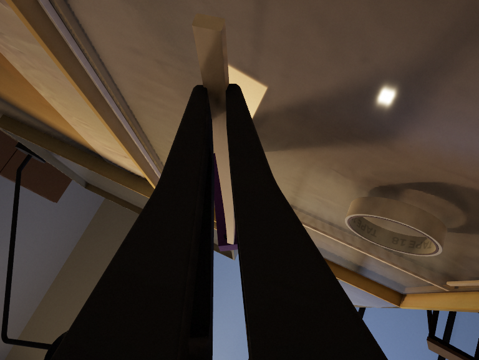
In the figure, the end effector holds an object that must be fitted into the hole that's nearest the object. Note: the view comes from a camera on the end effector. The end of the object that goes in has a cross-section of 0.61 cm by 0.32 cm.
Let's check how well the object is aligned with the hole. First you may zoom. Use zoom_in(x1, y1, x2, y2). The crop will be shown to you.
zoom_in(200, 200, 300, 300)
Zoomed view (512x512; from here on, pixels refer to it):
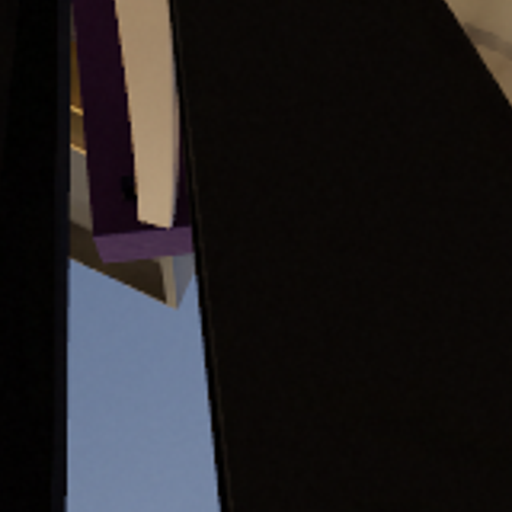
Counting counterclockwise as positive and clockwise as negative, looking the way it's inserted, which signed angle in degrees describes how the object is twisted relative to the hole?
-21°
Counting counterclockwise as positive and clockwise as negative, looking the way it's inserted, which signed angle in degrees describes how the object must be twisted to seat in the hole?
21°
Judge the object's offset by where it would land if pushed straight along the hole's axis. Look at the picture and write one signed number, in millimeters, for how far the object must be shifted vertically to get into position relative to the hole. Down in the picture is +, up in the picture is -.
-5 mm
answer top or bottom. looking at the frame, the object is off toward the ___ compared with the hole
bottom
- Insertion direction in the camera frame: [0.00, 0.33, 0.94]
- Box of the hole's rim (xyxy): [119, 171, 163, 200]
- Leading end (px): (156, 215)
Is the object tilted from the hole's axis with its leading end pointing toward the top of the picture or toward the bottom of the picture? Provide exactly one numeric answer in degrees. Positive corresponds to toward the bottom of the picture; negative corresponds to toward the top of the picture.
+1
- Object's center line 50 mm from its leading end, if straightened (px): (149, 161)
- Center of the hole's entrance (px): (141, 186)
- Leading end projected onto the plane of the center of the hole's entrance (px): (157, 218)
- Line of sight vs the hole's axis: 10°
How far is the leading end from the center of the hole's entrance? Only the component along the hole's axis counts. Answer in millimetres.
Hard to tell from nearly end-on: roughly 0 to 14 mm. A side view would help.
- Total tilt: 1°
